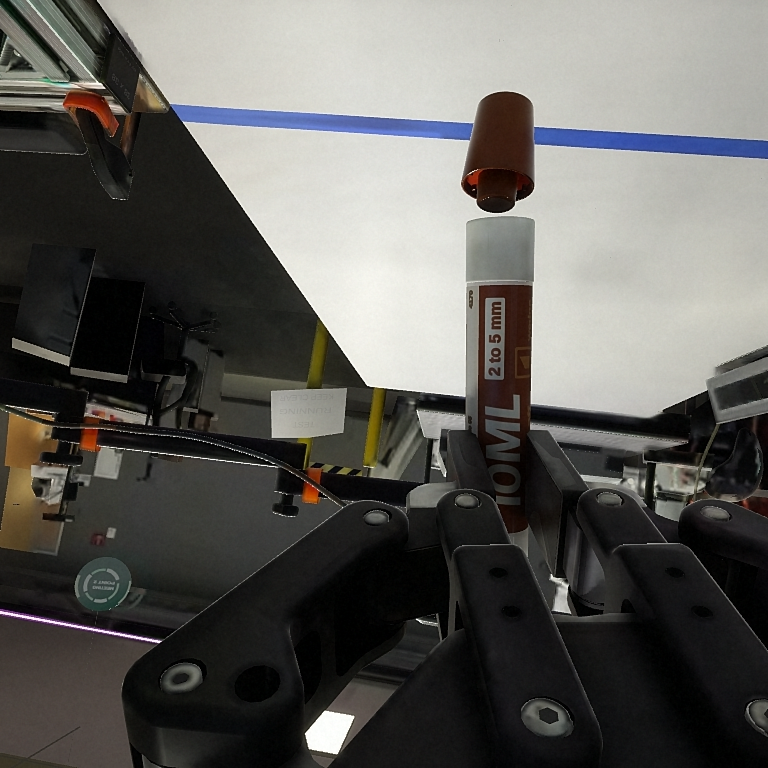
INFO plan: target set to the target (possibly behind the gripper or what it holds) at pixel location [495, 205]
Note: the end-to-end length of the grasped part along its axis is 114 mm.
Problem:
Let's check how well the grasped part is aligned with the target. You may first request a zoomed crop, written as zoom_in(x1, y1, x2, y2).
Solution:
zoom_in(370, 140, 610, 380)
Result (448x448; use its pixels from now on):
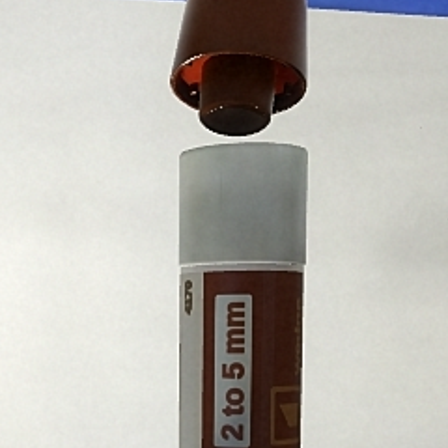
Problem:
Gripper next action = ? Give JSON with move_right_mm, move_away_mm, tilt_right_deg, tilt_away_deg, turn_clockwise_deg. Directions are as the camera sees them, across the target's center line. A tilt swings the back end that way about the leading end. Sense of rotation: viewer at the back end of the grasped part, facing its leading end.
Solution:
{"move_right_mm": -1.7, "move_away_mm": -2.3, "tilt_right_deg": -5, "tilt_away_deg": -17, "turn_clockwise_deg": 0}
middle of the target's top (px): (233, 122)
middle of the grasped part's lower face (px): (242, 152)
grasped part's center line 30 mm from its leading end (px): (240, 366)
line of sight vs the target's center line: 63 degrees
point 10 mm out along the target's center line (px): (226, 189)
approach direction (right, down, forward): [0.13, -0.98, 0.17]
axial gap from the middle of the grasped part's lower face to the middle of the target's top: 3.2 mm
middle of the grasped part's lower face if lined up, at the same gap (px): (231, 144)
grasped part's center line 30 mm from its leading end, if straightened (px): (222, 357)
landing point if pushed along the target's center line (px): (245, 131)
